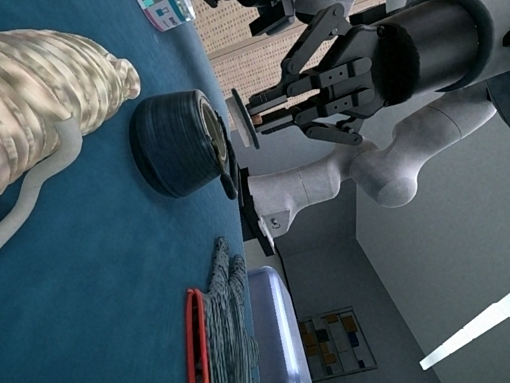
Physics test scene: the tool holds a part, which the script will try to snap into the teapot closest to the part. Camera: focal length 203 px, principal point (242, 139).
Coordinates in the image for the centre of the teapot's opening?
(214, 129)
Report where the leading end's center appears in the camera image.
(234, 123)
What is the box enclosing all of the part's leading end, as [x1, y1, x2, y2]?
[224, 99, 245, 147]
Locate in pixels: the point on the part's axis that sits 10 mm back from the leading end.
(244, 119)
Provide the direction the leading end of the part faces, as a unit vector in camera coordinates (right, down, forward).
[-0.92, 0.40, 0.00]
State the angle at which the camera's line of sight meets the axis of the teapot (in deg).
78
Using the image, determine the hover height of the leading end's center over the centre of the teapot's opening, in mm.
19
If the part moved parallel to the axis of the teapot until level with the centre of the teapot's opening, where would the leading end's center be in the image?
(216, 130)
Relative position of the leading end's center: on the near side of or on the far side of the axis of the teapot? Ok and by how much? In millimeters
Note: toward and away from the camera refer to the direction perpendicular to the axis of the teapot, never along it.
Hard to tell from this view: somewhere between 0 mm and 19 mm to the far side. I'd look again from closer, or from another side.
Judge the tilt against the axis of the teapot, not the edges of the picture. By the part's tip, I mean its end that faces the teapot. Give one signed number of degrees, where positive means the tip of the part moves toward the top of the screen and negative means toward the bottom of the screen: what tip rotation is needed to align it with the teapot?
4
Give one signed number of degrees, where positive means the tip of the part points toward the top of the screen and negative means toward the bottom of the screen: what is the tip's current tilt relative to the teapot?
-4
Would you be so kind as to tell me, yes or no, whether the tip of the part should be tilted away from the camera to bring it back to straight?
Yes
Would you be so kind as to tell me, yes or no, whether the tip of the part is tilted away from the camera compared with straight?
No
